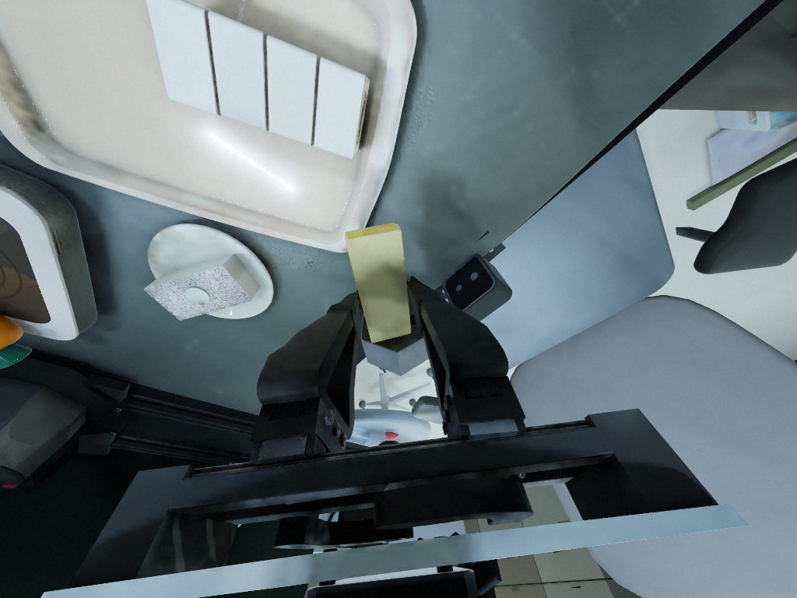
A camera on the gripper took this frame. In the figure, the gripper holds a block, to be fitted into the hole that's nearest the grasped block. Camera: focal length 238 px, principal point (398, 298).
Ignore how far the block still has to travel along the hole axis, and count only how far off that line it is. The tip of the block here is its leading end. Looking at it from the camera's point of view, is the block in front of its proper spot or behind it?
front
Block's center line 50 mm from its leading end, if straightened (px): (380, 275)
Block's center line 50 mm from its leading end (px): (380, 275)
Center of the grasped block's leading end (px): (390, 333)
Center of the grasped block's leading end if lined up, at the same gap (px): (395, 319)
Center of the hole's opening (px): (395, 321)
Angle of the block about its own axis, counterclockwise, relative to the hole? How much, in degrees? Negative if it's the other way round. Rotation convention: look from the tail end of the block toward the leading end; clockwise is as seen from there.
12
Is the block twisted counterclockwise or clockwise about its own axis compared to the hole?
Counterclockwise
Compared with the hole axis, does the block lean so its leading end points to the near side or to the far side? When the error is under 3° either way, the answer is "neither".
neither
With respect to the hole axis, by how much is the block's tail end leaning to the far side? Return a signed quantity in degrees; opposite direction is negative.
1
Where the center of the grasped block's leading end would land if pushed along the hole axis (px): (390, 335)
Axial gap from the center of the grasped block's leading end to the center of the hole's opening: 2 mm
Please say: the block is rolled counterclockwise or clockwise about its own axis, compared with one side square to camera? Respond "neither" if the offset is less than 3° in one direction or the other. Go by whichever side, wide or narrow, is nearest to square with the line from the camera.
Counterclockwise
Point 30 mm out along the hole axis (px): (391, 290)
